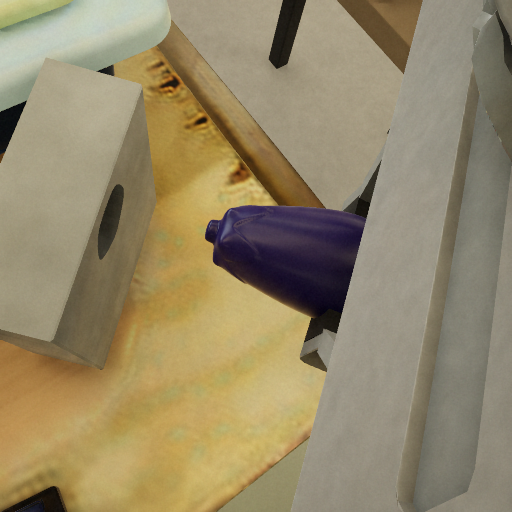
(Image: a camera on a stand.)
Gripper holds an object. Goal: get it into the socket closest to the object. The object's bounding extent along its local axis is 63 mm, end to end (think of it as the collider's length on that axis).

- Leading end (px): (206, 229)
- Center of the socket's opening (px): (111, 221)
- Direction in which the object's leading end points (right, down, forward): [-0.96, -0.27, -0.10]
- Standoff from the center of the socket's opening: 31.4 mm
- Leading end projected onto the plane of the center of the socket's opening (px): (107, 202)
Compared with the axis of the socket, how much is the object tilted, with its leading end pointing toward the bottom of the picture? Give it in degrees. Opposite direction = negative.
-1.2
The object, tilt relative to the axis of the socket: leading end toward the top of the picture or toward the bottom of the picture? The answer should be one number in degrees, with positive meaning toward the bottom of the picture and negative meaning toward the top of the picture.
-1.2
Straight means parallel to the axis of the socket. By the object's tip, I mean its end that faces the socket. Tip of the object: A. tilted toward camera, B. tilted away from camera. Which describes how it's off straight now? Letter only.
A
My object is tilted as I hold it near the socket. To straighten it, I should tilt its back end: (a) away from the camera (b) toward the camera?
b
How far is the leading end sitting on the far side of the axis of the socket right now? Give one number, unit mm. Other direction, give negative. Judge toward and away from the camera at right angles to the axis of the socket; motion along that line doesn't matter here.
-10.7
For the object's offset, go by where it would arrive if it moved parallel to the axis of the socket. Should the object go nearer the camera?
No
